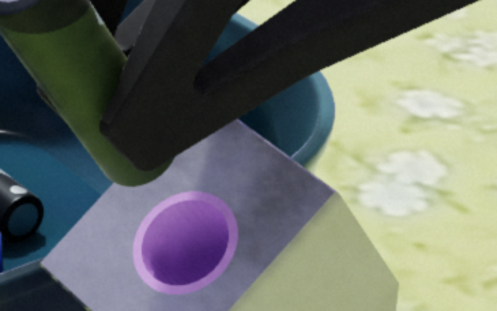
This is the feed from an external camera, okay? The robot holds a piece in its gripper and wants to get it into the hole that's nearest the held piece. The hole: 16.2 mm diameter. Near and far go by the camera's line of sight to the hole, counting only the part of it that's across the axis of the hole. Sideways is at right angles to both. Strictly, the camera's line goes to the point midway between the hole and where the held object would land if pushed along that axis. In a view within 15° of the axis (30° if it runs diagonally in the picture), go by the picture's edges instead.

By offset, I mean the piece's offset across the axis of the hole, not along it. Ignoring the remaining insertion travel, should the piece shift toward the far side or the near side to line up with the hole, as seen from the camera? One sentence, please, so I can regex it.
It should shift toward the near side.
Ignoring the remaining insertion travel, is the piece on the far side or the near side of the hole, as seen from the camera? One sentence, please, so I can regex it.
It is on the far side.
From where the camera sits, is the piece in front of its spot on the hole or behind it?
behind
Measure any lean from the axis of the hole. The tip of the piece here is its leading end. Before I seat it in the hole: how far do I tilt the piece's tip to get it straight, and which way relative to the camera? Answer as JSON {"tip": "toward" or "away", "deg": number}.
{"tip": "away", "deg": 3}
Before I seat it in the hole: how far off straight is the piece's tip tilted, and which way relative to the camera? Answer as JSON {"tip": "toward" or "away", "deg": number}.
{"tip": "toward", "deg": 3}
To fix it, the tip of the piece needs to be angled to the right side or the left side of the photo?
It needs to be angled to the right side.
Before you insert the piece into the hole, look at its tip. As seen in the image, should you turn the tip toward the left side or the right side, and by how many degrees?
The right side, 3 degrees
